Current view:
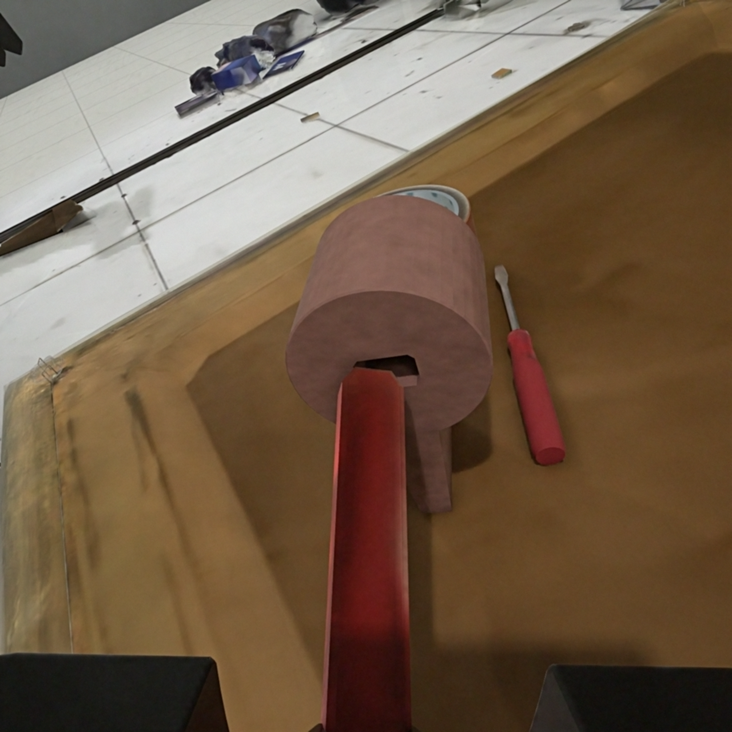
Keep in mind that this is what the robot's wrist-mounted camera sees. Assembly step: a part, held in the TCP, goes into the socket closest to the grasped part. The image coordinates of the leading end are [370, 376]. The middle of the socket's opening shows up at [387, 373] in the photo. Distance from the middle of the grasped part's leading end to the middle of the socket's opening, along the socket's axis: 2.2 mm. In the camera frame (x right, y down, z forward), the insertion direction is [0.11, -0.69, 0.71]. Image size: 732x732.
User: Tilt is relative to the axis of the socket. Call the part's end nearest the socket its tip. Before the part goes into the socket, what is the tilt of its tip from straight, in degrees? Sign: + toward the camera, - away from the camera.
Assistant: +13°
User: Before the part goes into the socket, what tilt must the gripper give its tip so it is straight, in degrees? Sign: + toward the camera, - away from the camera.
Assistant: -13°
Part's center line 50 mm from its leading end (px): [367, 520]
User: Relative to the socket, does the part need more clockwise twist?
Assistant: No.
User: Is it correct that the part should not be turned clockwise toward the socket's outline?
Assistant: Yes
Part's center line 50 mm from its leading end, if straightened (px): [352, 503]
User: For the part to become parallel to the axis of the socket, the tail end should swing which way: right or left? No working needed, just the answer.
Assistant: Left
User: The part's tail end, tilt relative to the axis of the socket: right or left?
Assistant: Right
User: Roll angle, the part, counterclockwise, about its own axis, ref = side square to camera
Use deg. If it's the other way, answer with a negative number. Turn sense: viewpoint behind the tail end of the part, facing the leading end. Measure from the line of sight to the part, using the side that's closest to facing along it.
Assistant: -10
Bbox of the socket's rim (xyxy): [351, 353, 422, 391]
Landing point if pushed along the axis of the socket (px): [371, 372]
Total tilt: 14 degrees
